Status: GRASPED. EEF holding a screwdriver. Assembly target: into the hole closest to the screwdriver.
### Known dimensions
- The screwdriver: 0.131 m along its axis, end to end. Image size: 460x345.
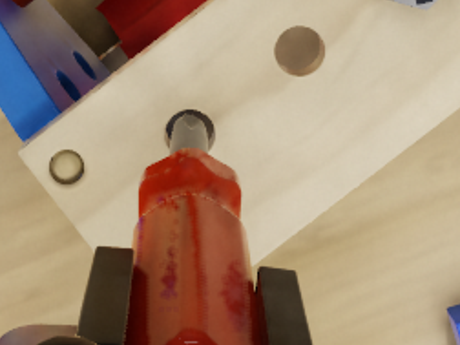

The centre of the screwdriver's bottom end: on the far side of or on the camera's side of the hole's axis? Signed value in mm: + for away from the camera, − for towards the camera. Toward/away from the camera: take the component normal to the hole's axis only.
-5
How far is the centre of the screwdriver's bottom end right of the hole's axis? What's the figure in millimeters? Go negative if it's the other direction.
0
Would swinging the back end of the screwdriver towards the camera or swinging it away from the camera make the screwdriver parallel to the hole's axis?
towards
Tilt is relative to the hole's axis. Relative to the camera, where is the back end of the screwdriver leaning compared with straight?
Away from the camera
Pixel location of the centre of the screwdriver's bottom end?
[188, 120]
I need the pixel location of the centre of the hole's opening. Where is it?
[190, 134]
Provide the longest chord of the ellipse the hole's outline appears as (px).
50 px
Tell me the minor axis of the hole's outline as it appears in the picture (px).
49 px
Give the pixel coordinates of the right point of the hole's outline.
[215, 133]
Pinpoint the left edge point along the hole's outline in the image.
[165, 135]
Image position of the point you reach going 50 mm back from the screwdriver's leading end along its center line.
[189, 193]
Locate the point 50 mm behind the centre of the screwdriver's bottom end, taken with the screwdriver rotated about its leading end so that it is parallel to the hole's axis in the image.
[190, 175]
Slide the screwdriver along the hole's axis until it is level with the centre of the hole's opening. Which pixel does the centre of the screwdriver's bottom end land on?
[188, 118]
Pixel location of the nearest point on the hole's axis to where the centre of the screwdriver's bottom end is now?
[190, 136]
